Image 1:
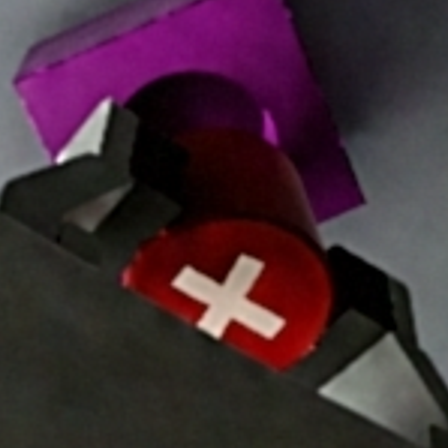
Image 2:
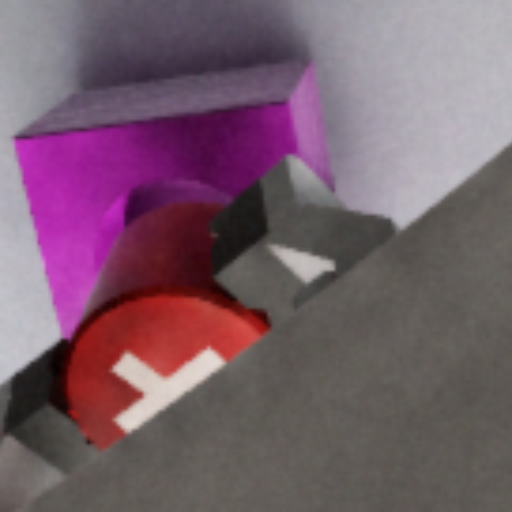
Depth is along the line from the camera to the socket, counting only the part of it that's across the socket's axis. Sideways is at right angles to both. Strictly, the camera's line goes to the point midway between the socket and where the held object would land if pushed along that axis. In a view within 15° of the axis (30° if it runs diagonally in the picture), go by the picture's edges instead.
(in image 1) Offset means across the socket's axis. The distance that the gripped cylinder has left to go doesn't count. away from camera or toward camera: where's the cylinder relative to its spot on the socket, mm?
away from camera, 5.9 mm
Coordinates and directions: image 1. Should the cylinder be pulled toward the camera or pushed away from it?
pulled
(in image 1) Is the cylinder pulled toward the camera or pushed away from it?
pushed
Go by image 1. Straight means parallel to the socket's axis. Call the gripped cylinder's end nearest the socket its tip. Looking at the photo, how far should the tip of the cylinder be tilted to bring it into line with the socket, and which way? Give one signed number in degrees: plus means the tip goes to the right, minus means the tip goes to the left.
-2°
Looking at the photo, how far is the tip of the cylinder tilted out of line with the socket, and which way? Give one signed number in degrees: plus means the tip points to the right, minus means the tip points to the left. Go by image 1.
2°
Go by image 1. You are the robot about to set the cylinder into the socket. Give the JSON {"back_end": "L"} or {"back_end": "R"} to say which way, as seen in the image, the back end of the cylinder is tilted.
{"back_end": "L"}
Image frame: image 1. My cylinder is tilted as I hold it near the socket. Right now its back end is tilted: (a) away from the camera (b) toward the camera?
a
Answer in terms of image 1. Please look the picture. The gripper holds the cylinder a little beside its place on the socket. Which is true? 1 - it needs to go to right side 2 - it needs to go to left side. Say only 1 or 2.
2
